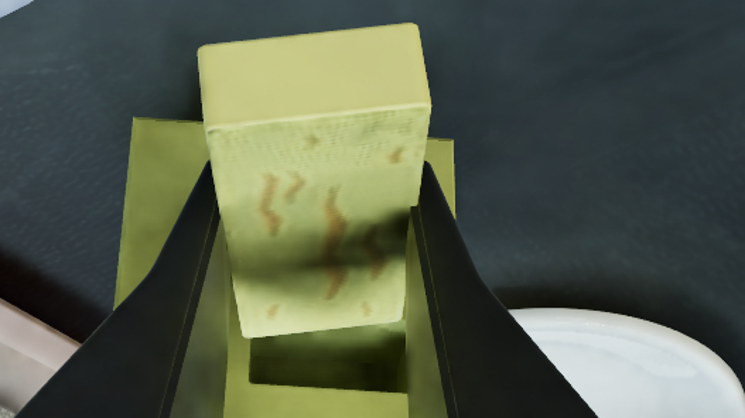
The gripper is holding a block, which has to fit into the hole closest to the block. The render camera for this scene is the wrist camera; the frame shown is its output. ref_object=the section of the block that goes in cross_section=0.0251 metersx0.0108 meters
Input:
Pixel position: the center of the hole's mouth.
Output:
(333, 351)
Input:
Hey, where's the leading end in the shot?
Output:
(318, 298)
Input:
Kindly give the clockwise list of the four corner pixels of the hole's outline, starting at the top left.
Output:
(252, 309), (415, 320), (416, 394), (248, 383)
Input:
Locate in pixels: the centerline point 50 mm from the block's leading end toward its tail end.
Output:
(315, 169)
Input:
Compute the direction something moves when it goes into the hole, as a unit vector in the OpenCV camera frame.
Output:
[-0.07, 0.51, 0.86]
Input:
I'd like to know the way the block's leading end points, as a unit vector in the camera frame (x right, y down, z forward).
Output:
[0.04, 0.45, 0.89]
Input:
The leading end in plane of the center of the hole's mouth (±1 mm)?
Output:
No
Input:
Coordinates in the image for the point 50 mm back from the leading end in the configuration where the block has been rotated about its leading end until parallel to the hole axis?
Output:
(357, 145)
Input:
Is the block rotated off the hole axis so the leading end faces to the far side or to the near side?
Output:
Far side
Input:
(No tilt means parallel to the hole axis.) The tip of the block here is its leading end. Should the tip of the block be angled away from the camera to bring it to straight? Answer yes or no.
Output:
no
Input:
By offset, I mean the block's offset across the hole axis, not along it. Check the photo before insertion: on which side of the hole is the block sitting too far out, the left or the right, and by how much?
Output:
The left, 4.5 mm
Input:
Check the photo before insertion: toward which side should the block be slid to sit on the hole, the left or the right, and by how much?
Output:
The right, 4.5 mm
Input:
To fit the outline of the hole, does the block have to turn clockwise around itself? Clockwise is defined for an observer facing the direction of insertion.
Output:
Yes
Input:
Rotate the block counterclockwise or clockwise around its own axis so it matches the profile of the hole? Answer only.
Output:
Clockwise
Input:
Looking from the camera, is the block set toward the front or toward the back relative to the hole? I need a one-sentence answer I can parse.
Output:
It is set toward the back.
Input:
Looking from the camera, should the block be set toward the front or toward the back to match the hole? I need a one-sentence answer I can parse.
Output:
It should be set toward the front.
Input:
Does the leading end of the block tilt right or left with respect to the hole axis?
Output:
Right
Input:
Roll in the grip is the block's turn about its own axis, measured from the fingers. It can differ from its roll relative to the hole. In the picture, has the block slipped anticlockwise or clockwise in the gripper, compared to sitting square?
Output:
anticlockwise
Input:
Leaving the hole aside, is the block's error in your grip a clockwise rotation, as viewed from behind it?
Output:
No
